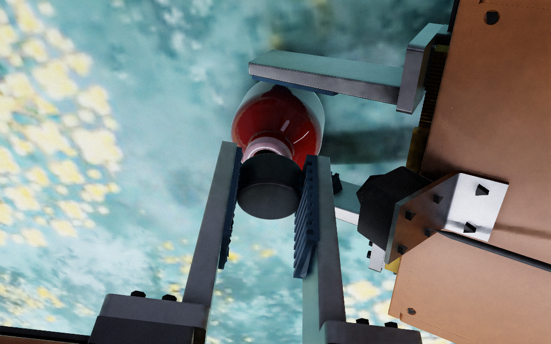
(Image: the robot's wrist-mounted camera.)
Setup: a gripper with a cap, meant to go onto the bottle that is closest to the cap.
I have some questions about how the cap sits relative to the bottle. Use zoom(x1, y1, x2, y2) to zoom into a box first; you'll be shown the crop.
zoom(230, 60, 380, 210)
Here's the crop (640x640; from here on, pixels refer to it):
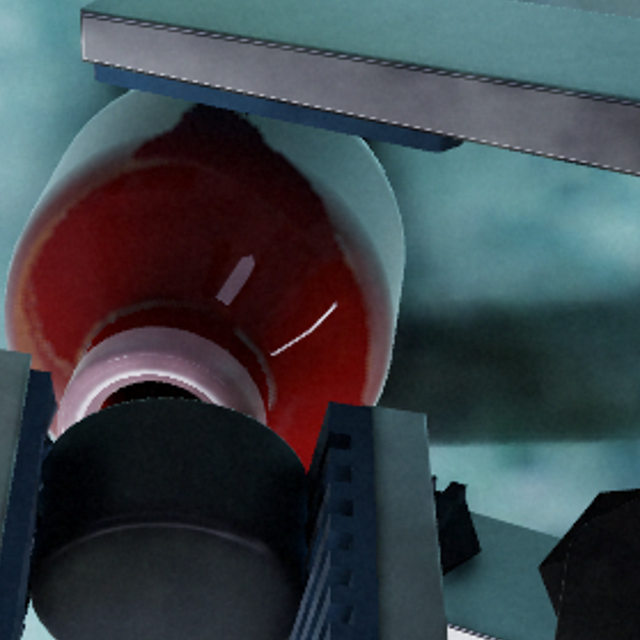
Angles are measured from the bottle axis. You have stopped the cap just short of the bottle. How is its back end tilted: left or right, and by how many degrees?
Right, 10°
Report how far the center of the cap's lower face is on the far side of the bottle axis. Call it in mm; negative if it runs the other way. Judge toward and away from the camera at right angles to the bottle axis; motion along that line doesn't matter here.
-5.8
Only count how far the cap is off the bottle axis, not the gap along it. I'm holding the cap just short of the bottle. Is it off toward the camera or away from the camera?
It's off toward the camera.
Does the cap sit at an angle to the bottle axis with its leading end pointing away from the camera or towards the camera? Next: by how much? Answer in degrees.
towards, 14°
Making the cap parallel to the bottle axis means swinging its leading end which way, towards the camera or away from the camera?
away
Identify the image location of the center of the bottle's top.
(157, 445)
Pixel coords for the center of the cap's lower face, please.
(174, 490)
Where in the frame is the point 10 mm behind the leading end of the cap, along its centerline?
(168, 572)
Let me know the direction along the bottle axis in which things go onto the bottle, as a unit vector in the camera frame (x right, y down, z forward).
[0.16, -0.53, 0.83]
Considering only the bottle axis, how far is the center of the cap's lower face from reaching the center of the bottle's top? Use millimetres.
15.4 mm
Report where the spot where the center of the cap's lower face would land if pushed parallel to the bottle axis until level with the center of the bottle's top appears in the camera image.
(199, 408)
